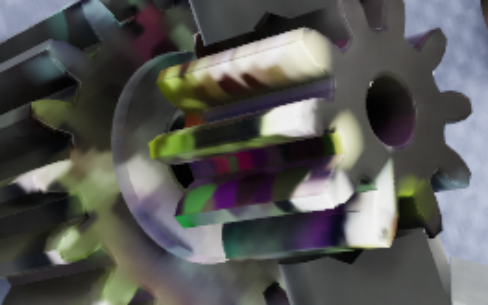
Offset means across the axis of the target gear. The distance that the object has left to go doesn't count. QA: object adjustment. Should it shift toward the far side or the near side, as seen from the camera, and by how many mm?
Near side, 2.7 mm
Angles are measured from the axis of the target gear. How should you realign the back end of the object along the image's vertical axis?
Tilt it up
